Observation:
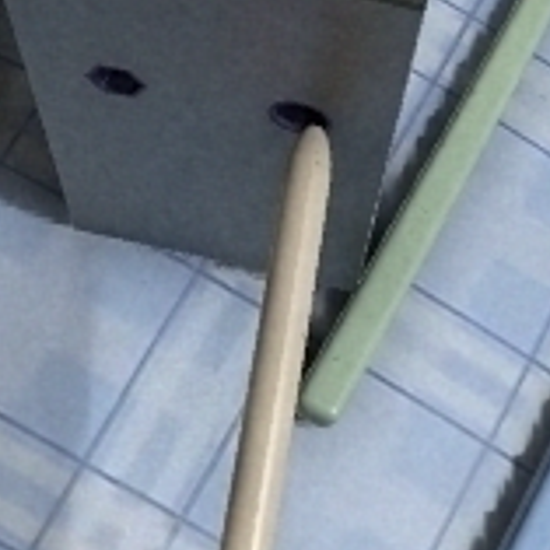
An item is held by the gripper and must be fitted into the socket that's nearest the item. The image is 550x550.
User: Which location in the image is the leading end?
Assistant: (314, 125)
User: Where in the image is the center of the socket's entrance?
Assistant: (300, 118)
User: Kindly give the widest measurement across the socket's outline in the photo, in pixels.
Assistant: 56 px
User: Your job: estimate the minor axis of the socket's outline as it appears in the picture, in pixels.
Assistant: 26 px
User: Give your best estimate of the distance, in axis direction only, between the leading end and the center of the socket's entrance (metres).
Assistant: 0.0003 m
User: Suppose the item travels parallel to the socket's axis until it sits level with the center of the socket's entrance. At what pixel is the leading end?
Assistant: (315, 123)
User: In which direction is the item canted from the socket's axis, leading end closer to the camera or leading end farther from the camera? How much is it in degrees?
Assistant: Closer, 7 degrees
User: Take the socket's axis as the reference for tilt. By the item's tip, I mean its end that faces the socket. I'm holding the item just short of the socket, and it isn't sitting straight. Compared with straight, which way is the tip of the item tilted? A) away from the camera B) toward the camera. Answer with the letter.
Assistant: B
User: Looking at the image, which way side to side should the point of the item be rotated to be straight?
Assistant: Right
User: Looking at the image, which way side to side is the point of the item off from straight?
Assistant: Left
